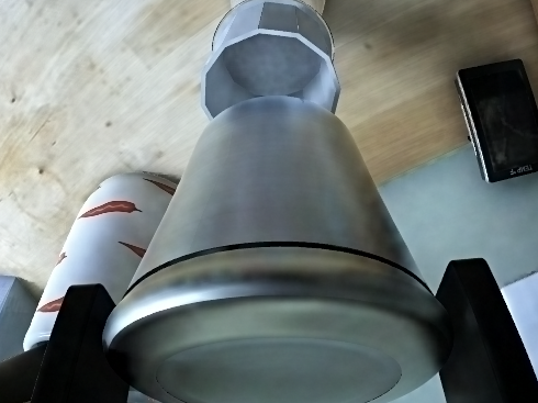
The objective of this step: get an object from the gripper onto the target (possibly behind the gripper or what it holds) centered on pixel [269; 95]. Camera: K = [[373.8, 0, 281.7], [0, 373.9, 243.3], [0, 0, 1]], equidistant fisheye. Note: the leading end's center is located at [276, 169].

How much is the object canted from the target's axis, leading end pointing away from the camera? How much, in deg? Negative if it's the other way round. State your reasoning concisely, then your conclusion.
If it were straight, the object would be seen about 37° from end-on
It's seen about 38° from end-on
Its back end leans 38 - 37 = 1° away from the camera, so its leading end points towards the camera
Answer: -1
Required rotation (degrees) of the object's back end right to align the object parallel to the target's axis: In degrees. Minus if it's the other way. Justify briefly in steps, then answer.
Leading end at [276, 169]
50 mm back along its center line: [278, 327]
If it were straight, that would be at [272, 324]
The difference has a component of 5.8 px right
At about 5.03 px/mm, that's 5.8 / 5.03 = 1.2 mm
Its back end leans asin(1.2 / 50) = 1° that way, so its leading end points left
Answer: -1
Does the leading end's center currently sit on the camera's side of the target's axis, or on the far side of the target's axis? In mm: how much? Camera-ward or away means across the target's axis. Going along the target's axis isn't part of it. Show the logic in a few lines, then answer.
Leading end at [276, 169], target at [269, 95]
Gap along the axis ≈ 16.2 mm
Pushed straight on, it lands at [276, 139]
Its miss has a component of 43.3 px away from the camera
Scale that way ≈ 2.79 px/mm
Offset = 43.3 / 2.79 = 15.5 mm
Answer: far side, 15.5 mm
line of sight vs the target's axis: 26 degrees
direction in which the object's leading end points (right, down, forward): [-0.02, -0.76, 0.65]
